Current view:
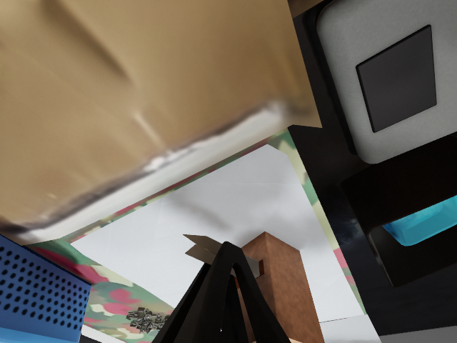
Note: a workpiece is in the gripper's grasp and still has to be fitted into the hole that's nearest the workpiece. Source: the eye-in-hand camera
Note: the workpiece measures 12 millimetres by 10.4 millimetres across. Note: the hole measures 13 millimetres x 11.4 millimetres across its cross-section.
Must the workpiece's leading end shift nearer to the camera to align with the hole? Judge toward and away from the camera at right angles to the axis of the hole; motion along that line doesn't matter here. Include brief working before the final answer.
Leading end at [253, 271], hole at [257, 269]
Gap along the axis ≈ 6.7 mm
Pushed straight in, it lands at [260, 275]
Its miss has a component of 4.5 px nearer to the camera
Scale that way ≈ 0.91 px/mm
Offset = 4.5 / 0.91 = 4.9 mm
Answer: no
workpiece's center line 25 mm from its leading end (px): [225, 258]
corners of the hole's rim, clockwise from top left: [251, 266], [262, 258], [264, 273], [252, 280]
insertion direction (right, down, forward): [0.79, 0.51, 0.34]
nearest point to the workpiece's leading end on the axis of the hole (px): [250, 266]
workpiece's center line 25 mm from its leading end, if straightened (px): [225, 258]
